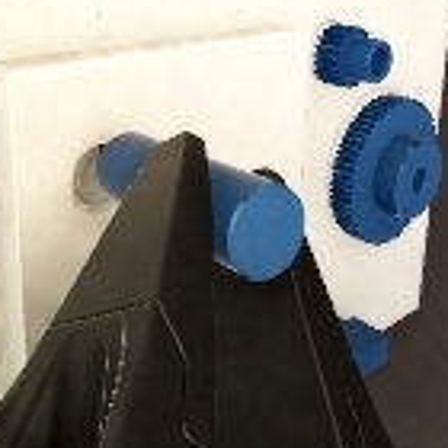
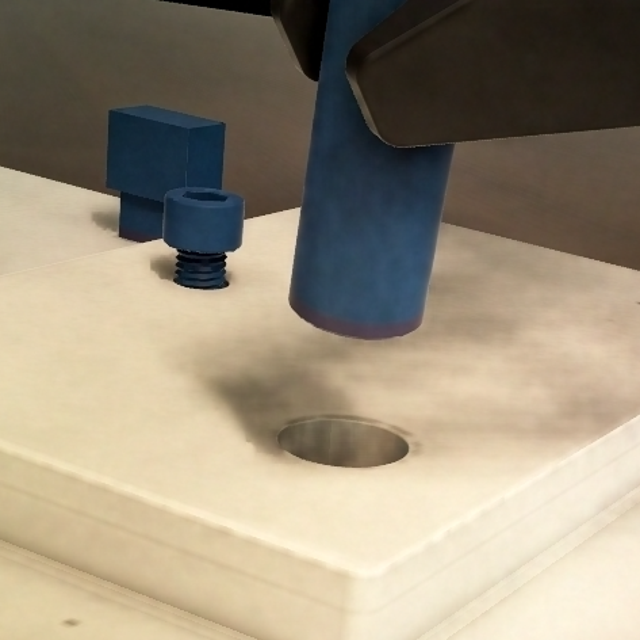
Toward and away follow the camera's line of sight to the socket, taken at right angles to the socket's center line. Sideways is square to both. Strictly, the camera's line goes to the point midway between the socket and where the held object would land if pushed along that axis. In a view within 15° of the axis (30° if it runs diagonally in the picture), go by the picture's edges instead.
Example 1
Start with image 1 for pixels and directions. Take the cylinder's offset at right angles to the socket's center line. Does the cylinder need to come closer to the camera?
No.
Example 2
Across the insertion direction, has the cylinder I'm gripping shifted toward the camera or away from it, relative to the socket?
It has shifted toward the camera.
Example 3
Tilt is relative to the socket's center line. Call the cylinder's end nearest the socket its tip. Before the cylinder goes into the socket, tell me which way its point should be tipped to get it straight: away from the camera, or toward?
Toward
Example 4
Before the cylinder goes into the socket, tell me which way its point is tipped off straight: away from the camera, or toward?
Away
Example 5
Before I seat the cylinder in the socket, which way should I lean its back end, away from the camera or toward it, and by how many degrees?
Away from the camera, by 9 degrees.
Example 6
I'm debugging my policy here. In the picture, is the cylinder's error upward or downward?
Upward
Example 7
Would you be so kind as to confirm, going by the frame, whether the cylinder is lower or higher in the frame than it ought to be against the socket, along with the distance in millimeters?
Higher, 5 mm
